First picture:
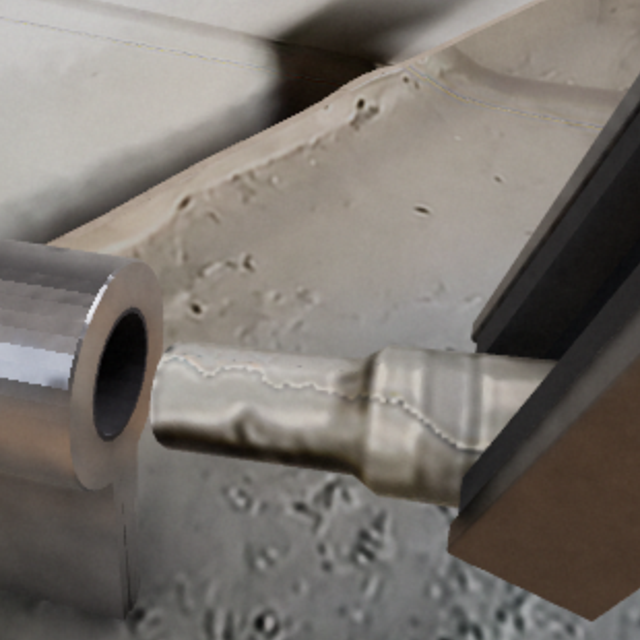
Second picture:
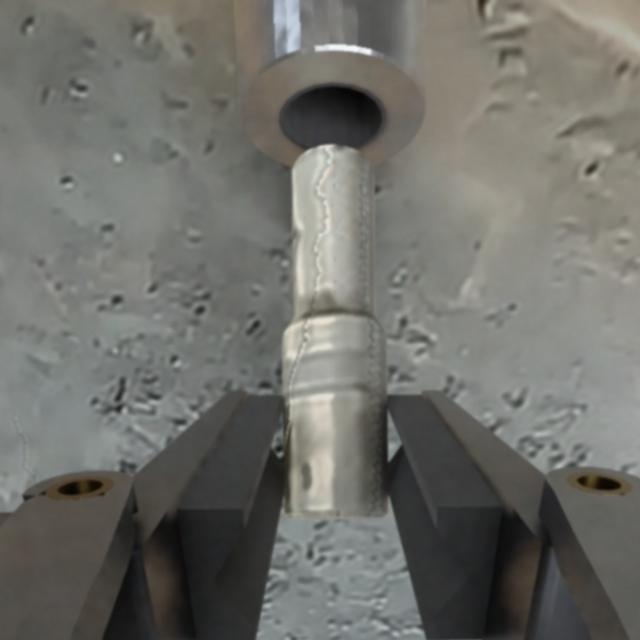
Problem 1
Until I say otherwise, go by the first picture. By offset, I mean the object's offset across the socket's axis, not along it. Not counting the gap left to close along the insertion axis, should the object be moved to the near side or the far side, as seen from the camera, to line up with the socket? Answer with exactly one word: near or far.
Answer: near
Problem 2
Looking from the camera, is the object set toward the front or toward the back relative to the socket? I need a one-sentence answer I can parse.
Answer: It is set toward the back.
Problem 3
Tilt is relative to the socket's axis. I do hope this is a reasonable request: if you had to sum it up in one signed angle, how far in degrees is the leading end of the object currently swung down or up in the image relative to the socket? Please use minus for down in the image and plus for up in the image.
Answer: -3°
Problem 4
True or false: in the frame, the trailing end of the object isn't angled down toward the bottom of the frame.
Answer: True
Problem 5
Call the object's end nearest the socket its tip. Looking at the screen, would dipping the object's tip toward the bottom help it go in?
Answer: No
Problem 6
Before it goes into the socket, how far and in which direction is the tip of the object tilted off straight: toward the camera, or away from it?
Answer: 5° away from the camera
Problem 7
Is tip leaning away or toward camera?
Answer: away
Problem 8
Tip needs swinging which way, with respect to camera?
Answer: Toward the camera.
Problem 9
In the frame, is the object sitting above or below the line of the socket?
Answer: Below
